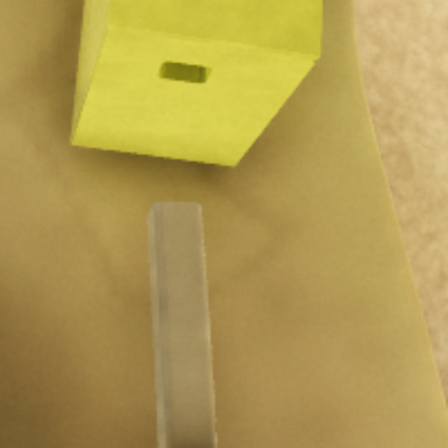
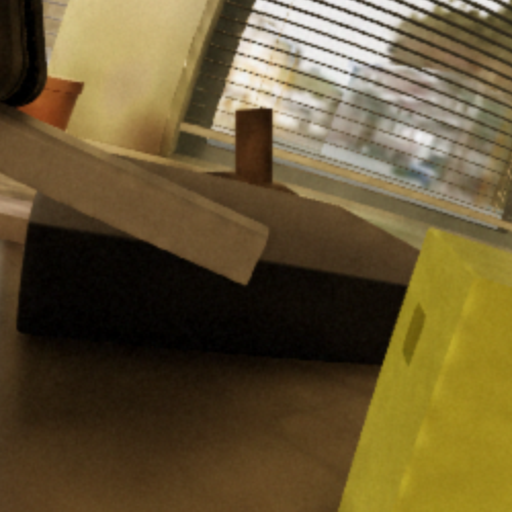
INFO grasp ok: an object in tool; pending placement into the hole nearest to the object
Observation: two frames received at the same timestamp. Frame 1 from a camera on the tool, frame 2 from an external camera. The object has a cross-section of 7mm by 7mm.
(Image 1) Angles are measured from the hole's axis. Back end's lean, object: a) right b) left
a

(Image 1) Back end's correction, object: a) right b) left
b

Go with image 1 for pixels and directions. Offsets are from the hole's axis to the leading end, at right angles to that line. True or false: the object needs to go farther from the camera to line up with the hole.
True

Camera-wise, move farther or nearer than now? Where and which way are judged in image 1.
Farther

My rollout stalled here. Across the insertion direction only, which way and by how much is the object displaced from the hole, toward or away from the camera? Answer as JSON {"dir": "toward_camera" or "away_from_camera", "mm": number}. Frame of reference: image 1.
{"dir": "toward_camera", "mm": 4.5}

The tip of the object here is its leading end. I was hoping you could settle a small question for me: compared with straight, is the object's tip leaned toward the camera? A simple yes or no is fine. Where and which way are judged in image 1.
No
